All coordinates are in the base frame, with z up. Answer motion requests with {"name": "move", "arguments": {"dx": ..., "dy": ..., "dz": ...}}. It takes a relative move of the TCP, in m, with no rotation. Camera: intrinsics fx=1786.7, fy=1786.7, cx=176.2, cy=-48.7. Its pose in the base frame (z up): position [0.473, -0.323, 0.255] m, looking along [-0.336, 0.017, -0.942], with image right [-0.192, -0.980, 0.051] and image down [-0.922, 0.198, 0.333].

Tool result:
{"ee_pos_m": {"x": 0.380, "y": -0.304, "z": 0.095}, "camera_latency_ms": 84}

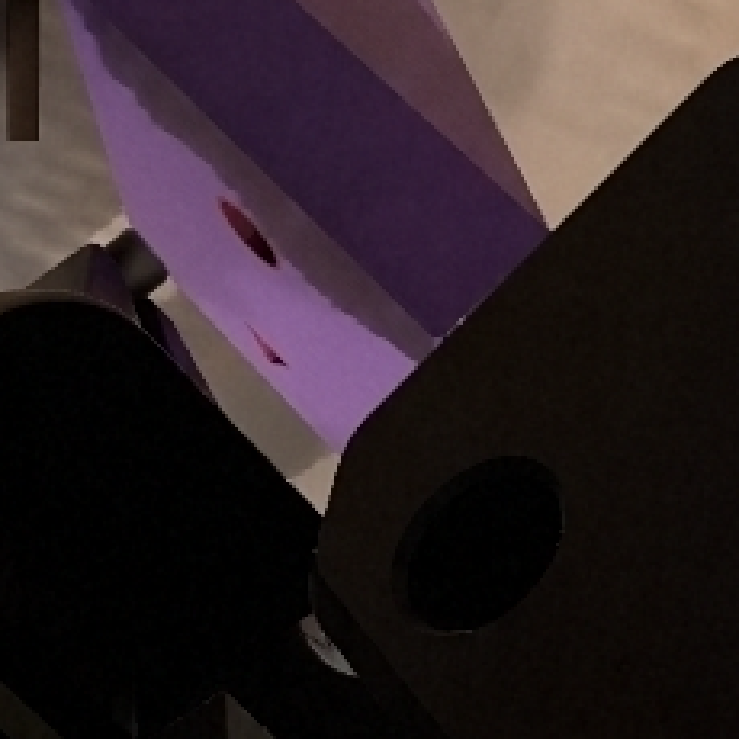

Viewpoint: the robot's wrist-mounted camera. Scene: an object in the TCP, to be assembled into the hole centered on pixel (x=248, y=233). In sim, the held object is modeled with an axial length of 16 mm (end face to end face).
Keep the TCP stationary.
{"name": "move", "arguments": {"dx": 0.000, "dy": 0.000, "dz": 0.000}}
